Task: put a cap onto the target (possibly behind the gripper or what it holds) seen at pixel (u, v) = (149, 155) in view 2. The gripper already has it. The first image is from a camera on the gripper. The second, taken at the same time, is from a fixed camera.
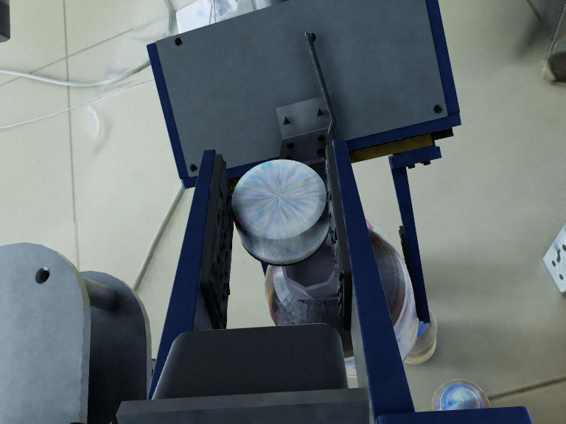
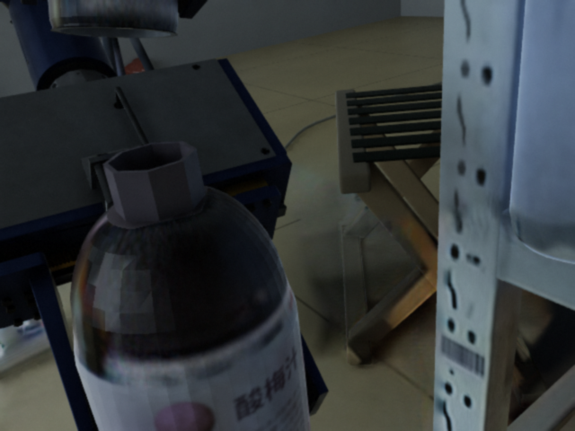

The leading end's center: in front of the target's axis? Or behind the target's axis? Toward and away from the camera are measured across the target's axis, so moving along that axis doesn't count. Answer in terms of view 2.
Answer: Behind
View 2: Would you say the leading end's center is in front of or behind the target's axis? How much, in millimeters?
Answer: Behind, 2.3 mm
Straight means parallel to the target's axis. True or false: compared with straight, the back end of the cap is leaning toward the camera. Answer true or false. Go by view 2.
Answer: false
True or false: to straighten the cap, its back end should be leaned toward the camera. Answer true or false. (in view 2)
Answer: true
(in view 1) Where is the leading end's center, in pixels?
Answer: [283, 224]
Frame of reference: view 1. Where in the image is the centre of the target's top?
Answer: [310, 258]
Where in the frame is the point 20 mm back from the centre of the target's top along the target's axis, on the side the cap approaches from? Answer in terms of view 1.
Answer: [297, 243]
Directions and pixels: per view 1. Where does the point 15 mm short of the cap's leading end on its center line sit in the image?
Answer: [279, 201]
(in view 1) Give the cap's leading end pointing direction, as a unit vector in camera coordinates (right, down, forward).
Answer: [0.10, 0.52, 0.85]
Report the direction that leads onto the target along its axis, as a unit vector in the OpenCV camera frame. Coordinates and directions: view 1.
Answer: [0.28, 0.37, 0.88]
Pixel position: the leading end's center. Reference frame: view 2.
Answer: [116, 33]
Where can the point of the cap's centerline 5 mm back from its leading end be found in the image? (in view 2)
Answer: [115, 12]
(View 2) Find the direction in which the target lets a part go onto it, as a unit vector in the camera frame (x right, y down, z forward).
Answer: [0.11, 0.90, 0.43]
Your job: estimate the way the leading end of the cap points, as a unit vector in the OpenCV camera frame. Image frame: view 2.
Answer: [-0.01, 0.97, 0.24]
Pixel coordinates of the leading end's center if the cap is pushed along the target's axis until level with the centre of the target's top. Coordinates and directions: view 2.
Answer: [144, 154]
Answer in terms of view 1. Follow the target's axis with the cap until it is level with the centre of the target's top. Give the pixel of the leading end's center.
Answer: [307, 253]
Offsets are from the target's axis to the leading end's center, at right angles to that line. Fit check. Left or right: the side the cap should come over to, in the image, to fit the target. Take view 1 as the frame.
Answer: Right
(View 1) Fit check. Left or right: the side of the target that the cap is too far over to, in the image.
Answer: Left
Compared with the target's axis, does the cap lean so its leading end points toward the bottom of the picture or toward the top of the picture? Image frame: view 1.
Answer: Down
